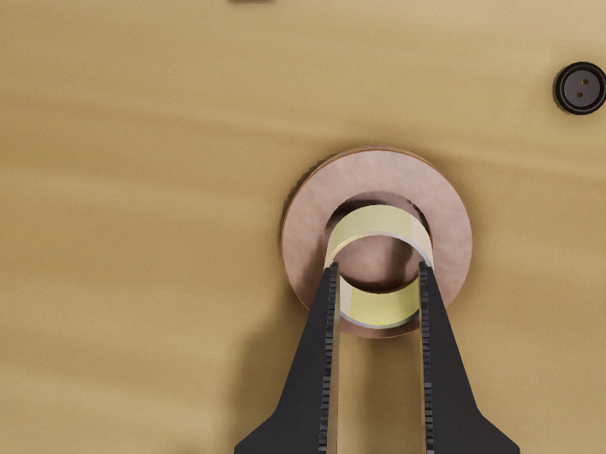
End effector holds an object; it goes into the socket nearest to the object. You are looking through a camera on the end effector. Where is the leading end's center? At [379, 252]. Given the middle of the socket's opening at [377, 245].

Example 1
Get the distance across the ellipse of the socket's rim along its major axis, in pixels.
111
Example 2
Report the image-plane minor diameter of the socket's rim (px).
108
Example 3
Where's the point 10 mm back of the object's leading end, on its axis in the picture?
[378, 278]
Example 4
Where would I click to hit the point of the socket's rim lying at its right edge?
[433, 245]
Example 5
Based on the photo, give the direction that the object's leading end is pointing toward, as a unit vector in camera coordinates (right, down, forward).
[0.01, -0.39, 0.92]
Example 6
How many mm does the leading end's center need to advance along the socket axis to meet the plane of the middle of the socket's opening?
Hard to tell when looking along the axis: probably 0 to 16 mm. A side view would help.
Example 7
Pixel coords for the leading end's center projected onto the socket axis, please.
[378, 254]
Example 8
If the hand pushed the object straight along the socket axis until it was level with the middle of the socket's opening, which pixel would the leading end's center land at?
[378, 243]
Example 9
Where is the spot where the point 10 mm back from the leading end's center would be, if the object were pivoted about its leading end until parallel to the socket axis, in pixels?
[380, 263]
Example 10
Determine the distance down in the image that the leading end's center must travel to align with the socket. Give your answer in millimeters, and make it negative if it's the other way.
+0.5
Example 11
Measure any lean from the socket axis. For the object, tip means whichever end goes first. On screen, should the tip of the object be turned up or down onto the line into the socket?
down
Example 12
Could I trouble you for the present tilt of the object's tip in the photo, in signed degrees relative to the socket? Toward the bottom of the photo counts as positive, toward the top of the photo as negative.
-16.6°
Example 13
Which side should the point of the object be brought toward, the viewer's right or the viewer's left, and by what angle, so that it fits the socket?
The viewer's left, 2.0°
